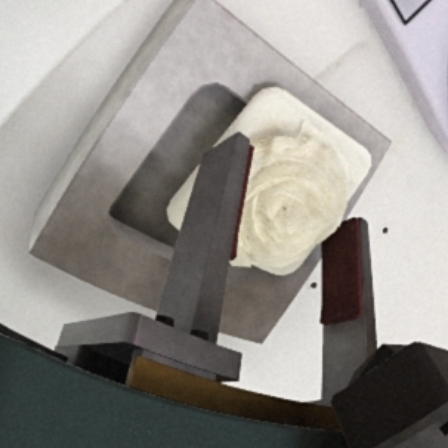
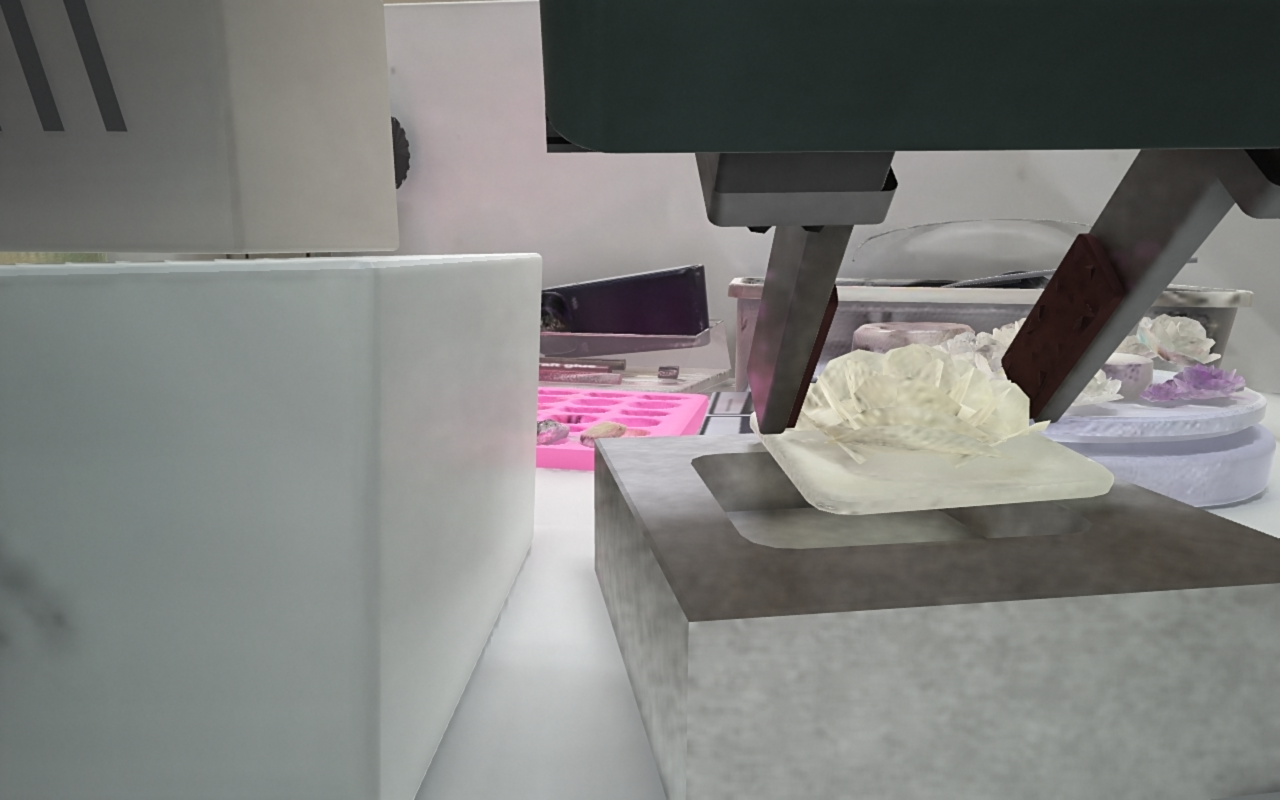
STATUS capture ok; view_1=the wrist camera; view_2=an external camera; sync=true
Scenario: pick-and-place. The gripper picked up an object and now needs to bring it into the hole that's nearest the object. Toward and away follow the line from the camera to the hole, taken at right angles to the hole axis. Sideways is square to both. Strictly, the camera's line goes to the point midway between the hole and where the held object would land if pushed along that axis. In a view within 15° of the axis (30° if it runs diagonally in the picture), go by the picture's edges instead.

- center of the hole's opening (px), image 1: (223, 191)
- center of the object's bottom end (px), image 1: (274, 186)
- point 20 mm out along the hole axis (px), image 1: (243, 212)
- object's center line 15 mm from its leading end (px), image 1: (291, 202)
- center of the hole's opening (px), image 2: (860, 487)
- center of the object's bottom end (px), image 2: (904, 453)
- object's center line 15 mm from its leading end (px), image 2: (909, 388)
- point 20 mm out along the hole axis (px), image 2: (865, 391)
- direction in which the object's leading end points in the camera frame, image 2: [0.01, 0.96, 0.26]
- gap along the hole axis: 3.7 mm
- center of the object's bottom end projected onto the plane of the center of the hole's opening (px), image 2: (903, 470)
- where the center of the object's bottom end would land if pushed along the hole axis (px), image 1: (270, 183)
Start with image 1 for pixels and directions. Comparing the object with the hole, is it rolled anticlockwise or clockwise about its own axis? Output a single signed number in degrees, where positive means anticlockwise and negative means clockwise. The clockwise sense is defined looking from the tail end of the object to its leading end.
-1
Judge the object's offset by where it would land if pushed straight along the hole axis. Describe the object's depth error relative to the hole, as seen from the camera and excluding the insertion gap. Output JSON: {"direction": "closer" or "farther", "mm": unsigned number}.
{"direction": "farther", "mm": 12.9}
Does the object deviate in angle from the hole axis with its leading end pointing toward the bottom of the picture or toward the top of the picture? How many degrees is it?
up, 5°
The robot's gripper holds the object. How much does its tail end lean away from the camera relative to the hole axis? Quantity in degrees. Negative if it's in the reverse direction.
-1
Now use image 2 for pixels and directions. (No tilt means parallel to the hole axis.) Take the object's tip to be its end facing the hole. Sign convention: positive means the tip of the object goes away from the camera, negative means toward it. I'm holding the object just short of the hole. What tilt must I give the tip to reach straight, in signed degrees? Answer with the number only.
-5
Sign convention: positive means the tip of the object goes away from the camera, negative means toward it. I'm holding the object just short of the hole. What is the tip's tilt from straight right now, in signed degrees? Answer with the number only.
5
